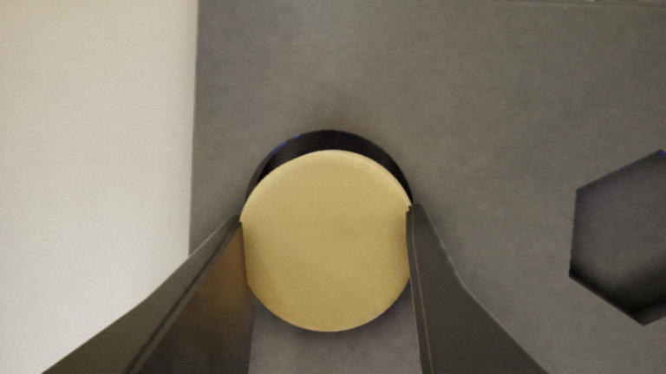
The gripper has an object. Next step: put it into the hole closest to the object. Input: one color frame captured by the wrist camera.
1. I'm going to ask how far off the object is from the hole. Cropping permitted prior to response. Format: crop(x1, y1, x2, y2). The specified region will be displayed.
crop(140, 4, 510, 374)
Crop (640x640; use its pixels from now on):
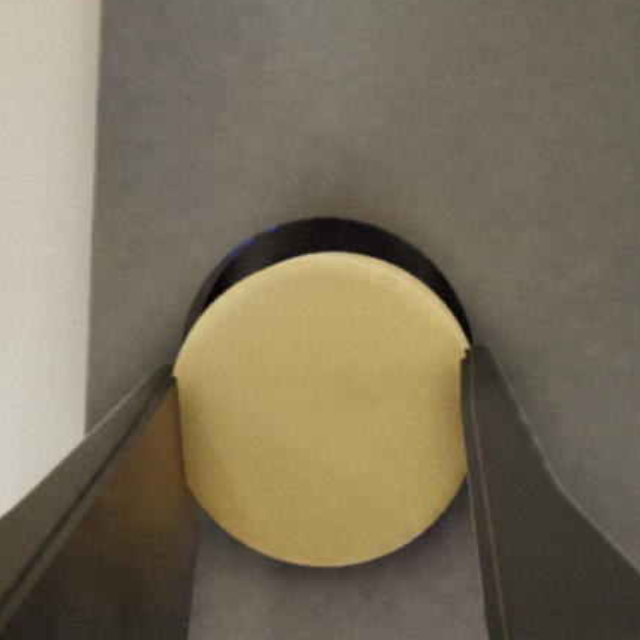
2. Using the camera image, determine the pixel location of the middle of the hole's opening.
[325, 366]
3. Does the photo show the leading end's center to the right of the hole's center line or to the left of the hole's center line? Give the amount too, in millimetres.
1.1 mm right
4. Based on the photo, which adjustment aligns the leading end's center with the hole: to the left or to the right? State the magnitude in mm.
1.1 mm left
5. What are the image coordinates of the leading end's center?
[334, 395]
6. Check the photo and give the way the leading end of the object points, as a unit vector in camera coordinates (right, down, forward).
[0.11, -0.09, 0.99]
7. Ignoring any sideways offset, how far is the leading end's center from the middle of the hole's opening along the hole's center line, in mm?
Can't tell exactly from nearly end-on: probably 0 to 12 mm. A side view would settle it.
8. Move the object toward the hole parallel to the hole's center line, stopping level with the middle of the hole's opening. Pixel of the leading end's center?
[335, 394]
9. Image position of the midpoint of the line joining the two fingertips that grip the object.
[317, 377]
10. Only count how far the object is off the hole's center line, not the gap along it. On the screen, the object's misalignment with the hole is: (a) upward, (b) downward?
(b) downward
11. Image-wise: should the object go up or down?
Up
